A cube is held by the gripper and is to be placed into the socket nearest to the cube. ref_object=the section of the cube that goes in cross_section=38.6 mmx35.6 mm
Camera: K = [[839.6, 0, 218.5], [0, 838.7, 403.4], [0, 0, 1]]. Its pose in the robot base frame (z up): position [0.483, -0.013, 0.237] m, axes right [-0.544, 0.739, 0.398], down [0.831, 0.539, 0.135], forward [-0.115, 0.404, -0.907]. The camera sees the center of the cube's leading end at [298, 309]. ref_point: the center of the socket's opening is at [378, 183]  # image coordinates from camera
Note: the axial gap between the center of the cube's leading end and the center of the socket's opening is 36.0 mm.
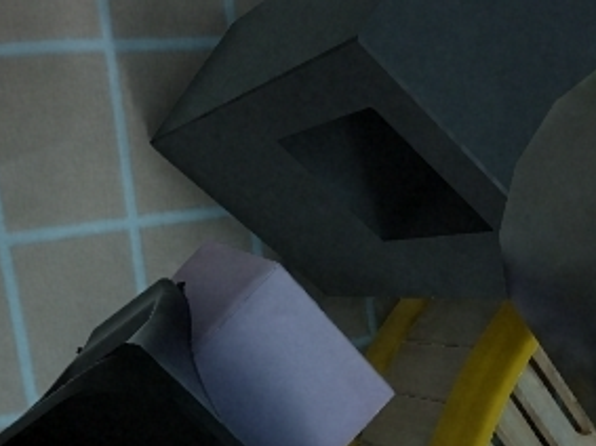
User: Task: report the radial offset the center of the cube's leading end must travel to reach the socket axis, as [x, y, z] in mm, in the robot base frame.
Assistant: [0.0, 4.4, -10.3]
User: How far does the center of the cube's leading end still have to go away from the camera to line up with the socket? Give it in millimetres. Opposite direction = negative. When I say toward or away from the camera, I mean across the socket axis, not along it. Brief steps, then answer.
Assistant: Leading end at [298, 309], socket at [378, 183]
Gap along the axis ≈ 36.0 mm
Pushed straight in, it lands at [392, 164]
Its miss has a component of 24.0 px nearer to the camera
Scale that way ≈ 2.16 px/mm
Offset = 24.0 / 2.16 = 11.1 mm
Final answer: 11.1
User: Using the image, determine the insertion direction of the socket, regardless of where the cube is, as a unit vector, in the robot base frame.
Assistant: [-1.00, 0.00, 0.00]
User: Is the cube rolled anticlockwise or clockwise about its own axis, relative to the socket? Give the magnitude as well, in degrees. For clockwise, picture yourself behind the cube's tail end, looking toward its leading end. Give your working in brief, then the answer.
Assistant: Across its leading end, its midline runs from [240, 246] to [350, 366]
Matched to the socket, that would run from [238, 245] to [353, 368]
So it's rolled about 4° clockwise
Final answer: 4 deg clockwise
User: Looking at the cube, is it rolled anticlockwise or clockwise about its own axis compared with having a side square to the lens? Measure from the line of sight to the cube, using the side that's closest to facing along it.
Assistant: clockwise
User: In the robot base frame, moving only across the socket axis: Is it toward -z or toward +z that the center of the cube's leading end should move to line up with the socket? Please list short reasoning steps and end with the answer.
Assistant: Move to the right ≈ -0.4 mm, along [0.00, 0.91, 0.42]
Move further from the camera ≈ 11.2 mm, along [0.00, 0.42, -0.91]
z: -0.4 × 0.42 + 11.2 × -0.91 = -10.4 mm
Final answer: -z
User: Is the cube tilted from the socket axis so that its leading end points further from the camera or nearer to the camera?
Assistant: nearer
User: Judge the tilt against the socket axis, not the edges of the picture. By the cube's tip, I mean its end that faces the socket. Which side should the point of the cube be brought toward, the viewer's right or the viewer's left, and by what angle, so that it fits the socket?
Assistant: The viewer's left, 9°
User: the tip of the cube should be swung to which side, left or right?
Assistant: left
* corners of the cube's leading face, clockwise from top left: [206, 236], [283, 258], [400, 391], [309, 347]
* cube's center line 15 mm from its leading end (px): [246, 365]
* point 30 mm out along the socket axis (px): [304, 296]
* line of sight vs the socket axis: 65 deg
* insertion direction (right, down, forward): [0.54, -0.83, 0.12]
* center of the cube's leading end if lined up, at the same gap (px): [288, 319]
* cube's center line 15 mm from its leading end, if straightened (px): [257, 372]
